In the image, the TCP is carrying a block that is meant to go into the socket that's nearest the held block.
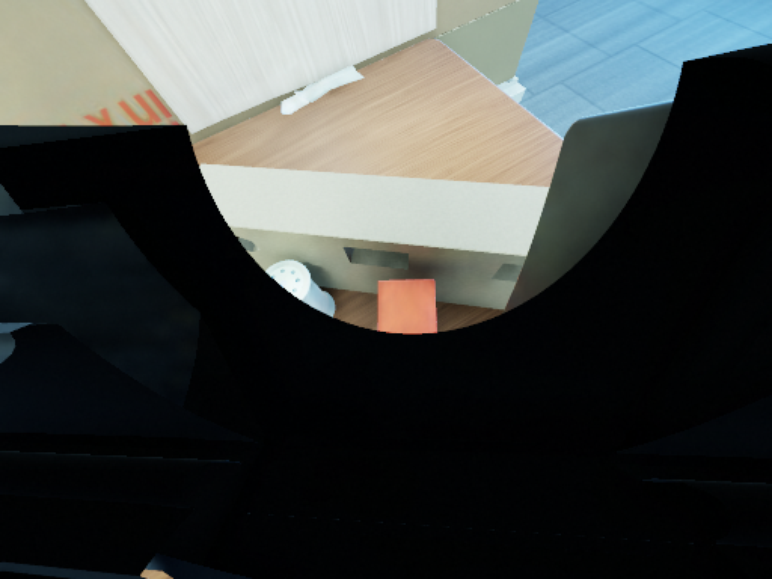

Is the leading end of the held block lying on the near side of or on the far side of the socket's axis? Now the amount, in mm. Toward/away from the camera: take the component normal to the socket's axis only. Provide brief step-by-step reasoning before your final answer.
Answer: Leading end at [406, 282], socket at [377, 258]
Gap along the axis ≈ 8.7 mm
Pushed straight in, it lands at [408, 267]
Its miss has a component of 3.5 px to the far side
Scale that way ≈ 0.85 px/mm
Offset = 3.5 / 0.85 = 4.1 mm
So: 4.1 mm to the far side
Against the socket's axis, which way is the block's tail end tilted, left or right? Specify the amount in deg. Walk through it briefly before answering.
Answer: Leading end at [406, 282]
20 mm back along its center line: [406, 321]
If it were straight, that would be at [400, 319]
The difference has a component of 6.8 px right
At about 2.0 px/mm, that's 6.8 / 2.0 = 3.4 mm
Its tail end leans asin(3.4 / 20) = 10° that way, so its leading end points left
So: 10 degrees right
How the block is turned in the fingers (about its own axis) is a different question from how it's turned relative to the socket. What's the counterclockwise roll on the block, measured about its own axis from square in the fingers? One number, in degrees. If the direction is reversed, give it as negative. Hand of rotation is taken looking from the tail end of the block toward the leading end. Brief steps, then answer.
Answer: Across its leading end, its midline runs from [379, 282] to [433, 281]
Square in the fingers, that would run from [379, 283] to [433, 281]
So it's rolled about 2° clockwise
So: -2
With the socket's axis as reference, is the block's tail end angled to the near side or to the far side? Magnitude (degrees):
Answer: 10 degrees to the far side
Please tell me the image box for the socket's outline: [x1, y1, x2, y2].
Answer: [342, 246, 408, 269]
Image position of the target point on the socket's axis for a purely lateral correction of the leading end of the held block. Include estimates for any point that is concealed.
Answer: [374, 273]
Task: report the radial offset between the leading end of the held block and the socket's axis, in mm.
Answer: 17.3
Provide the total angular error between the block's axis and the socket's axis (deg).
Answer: 14
